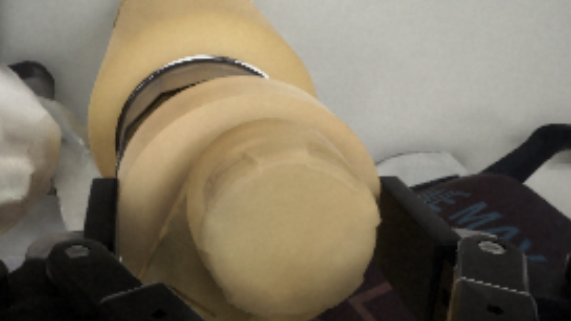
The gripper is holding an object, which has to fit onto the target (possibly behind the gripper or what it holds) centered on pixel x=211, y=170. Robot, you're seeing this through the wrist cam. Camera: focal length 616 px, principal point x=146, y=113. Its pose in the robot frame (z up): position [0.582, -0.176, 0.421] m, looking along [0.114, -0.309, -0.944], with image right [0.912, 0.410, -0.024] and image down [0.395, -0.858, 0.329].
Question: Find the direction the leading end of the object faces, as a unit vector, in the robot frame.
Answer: [-0.05, -0.06, -1.00]
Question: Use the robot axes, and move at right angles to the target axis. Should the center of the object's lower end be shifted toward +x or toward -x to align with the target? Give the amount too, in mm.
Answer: -x, 2.4 mm
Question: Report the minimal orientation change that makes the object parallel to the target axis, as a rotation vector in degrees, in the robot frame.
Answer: [4, -3, 0]
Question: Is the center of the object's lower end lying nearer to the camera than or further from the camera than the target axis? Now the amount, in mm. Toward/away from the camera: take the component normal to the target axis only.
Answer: nearer, 4.0 mm
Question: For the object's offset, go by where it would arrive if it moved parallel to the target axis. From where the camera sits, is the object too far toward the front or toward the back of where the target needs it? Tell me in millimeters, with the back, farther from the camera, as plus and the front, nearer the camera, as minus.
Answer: -4.0 mm
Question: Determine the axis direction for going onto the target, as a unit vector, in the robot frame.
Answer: [0.00, 0.00, -1.00]
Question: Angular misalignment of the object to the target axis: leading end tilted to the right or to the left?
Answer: left
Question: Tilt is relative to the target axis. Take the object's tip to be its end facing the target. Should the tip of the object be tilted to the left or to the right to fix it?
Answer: The tip should be tilted to the right.
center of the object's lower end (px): x=235, y=192
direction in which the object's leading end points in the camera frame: [-0.05, -0.29, 0.95]
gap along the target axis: 26.2 mm
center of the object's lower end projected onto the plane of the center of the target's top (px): x=226, y=156
